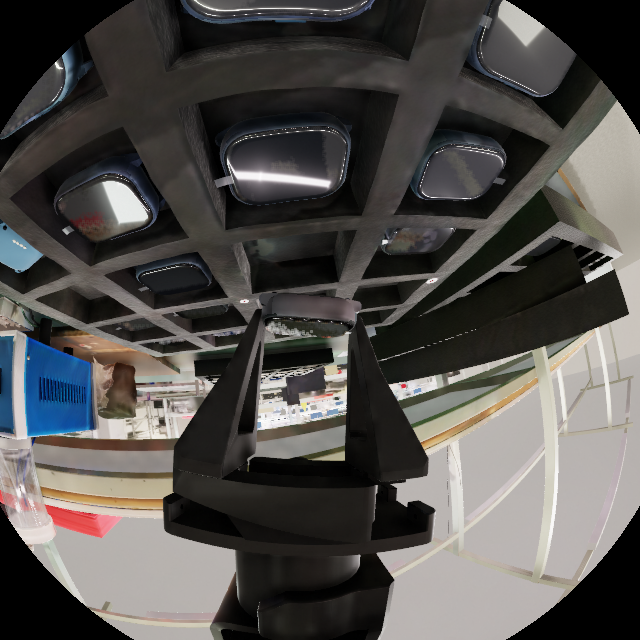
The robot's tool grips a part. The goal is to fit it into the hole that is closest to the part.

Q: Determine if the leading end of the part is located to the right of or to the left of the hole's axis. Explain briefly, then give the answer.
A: Leading end at [308, 302], hole at [294, 266]
Gap along the axis ≈ 22.4 mm
Pushed straight in, it lands at [302, 264]
Its miss has a component of 8.1 px to the right
Scale that way ≈ 1.84 px/mm
Offset = 8.1 / 1.84 = 4.4 mm
=> Right
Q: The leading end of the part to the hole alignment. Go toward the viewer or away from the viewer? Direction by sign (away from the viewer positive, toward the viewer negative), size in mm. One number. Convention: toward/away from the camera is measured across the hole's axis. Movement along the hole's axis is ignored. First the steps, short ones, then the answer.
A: Leading end at [308, 302], hole at [294, 266]
Gap along the axis ≈ 22.4 mm
Pushed straight in, it lands at [302, 264]
Its miss has a component of 0.1 px away from the viewer
Scale that way ≈ 0.86 px/mm
Offset = 0.1 / 0.86 = 0.1 mm
=> -0.1
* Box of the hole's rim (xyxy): [229, 229, 357, 293]
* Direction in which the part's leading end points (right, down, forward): [0.04, -0.96, 0.27]
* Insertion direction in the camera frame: [-0.16, -0.95, 0.27]
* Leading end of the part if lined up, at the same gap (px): [300, 304]
